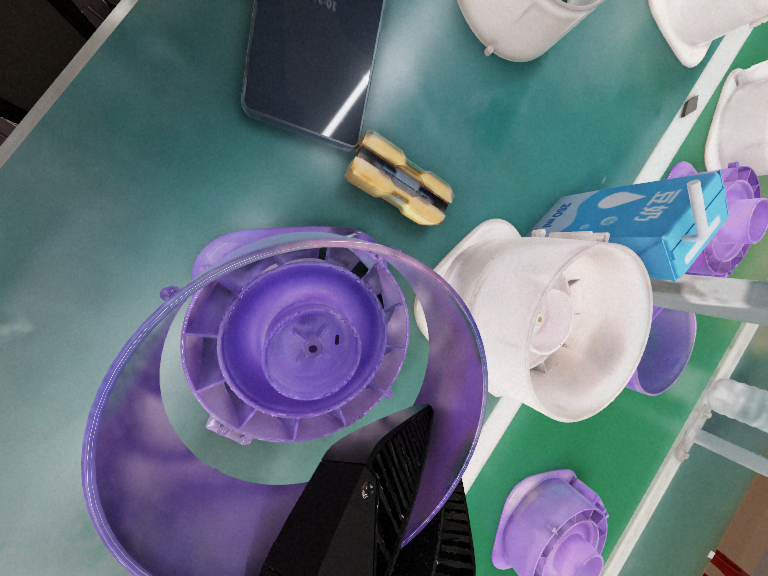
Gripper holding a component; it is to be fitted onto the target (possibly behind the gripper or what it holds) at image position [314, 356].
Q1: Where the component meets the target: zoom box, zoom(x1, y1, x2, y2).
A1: zoom(40, 140, 440, 540)
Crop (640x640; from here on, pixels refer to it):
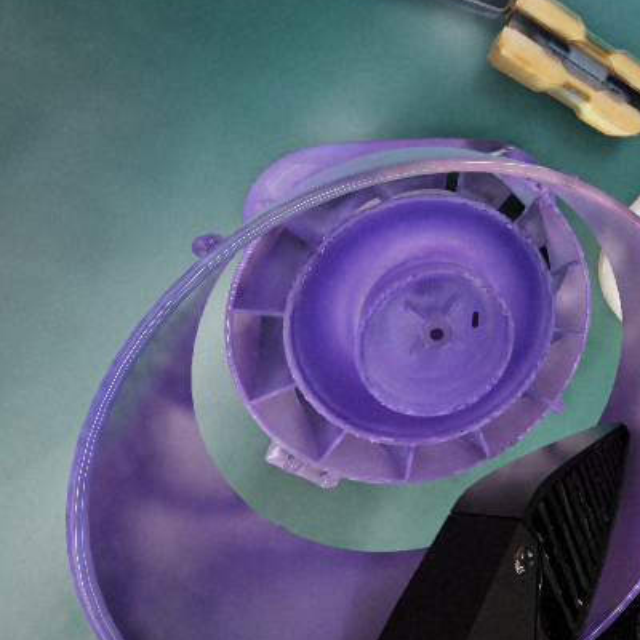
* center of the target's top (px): [439, 345]
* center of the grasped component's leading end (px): [444, 361]
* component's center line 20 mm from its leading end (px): [455, 393]
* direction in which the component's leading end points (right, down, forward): [-0.37, -0.14, 0.92]
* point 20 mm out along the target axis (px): [446, 374]
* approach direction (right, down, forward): [-0.35, -0.16, 0.92]
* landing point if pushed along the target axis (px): [441, 347]
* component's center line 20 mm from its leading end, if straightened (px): [453, 395]
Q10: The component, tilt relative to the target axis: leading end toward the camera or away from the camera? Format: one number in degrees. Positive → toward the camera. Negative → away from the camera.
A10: -1
